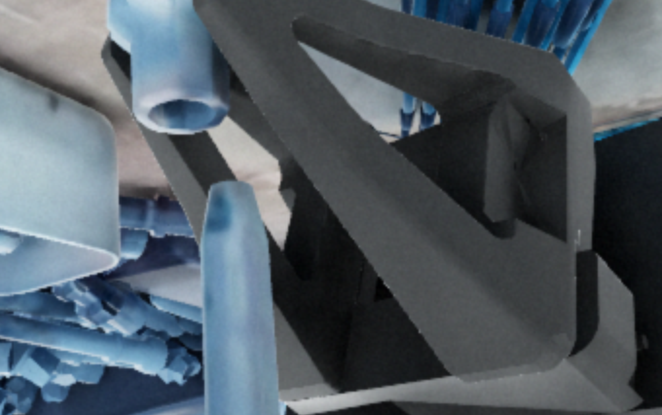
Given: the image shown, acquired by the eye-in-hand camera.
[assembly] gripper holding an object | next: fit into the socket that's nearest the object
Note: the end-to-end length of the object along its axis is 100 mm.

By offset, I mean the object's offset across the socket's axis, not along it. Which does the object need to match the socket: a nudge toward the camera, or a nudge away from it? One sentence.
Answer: It needs a nudge toward the camera.
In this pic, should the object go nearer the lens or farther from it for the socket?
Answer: Nearer
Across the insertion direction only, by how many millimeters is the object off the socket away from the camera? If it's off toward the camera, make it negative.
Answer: +3 mm
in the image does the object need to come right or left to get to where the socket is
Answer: left
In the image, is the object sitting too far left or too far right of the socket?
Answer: Right
